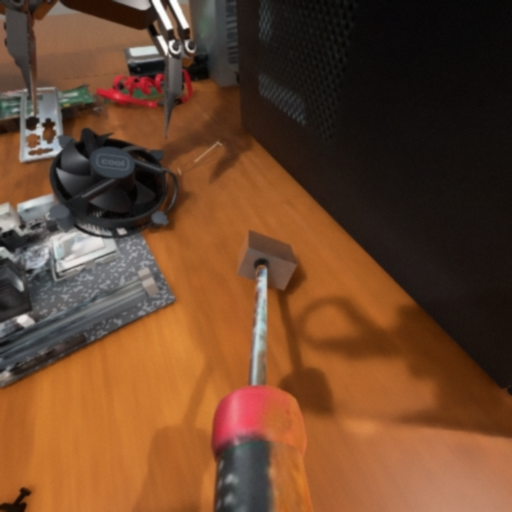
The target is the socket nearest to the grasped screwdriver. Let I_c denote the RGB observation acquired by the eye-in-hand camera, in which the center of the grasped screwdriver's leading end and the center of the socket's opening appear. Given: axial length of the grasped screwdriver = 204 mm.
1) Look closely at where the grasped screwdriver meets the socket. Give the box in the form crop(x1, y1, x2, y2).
crop(200, 220, 300, 320)
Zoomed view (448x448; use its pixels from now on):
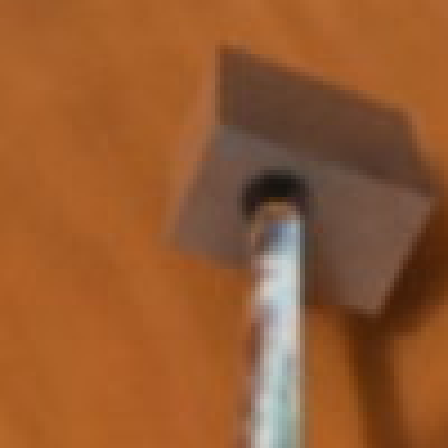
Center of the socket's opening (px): [276, 201]
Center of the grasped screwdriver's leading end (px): [276, 215]
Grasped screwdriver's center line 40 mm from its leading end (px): [286, 396]
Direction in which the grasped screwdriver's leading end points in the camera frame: [-0.01, -0.49, 0.87]
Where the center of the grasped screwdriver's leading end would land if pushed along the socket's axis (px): [275, 204]
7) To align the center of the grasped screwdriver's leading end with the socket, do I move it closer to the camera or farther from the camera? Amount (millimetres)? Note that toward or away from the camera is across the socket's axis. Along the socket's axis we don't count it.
Closer, 0.4 mm
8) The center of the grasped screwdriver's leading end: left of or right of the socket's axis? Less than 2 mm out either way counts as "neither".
neither
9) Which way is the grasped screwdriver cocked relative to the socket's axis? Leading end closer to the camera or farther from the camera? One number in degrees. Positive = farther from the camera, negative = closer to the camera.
-5
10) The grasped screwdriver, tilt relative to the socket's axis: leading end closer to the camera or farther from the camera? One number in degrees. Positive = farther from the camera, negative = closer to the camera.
-5
